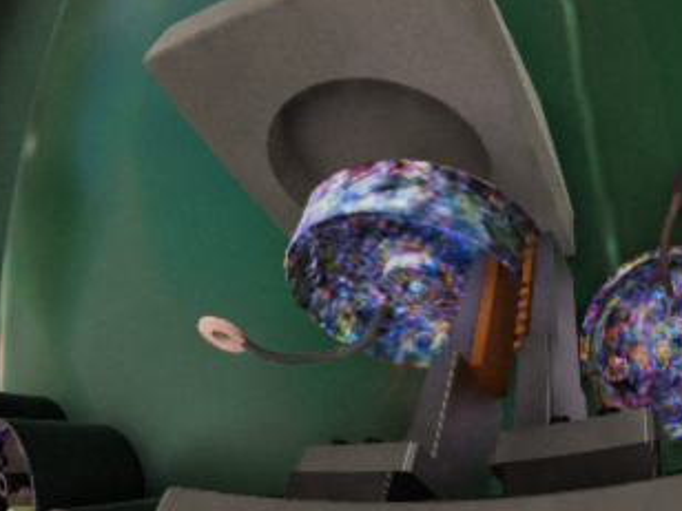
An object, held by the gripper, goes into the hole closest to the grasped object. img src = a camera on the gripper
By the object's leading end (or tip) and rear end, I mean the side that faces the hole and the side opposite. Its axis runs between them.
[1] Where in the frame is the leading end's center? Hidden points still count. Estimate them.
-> x=423, y=251

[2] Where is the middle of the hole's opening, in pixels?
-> x=376, y=171

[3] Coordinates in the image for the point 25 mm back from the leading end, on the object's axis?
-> x=405, y=319

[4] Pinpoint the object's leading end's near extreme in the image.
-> x=448, y=162

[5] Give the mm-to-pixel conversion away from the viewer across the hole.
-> 2.0

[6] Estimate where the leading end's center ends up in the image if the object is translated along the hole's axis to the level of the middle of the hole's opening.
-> x=436, y=171

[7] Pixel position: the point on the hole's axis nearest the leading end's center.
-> x=356, y=249

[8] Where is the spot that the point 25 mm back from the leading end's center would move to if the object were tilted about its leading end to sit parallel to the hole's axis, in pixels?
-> x=412, y=324

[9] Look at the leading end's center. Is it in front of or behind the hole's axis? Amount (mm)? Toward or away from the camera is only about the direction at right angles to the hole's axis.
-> In front, 6 mm

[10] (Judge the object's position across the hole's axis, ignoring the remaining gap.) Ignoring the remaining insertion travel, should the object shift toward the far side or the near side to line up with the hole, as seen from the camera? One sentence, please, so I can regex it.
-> It should shift toward the far side.

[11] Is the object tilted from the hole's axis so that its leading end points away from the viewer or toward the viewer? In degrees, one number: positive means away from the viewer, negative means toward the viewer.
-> 4

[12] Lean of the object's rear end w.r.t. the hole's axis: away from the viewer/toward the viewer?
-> Toward

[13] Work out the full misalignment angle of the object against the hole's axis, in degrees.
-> 6 deg
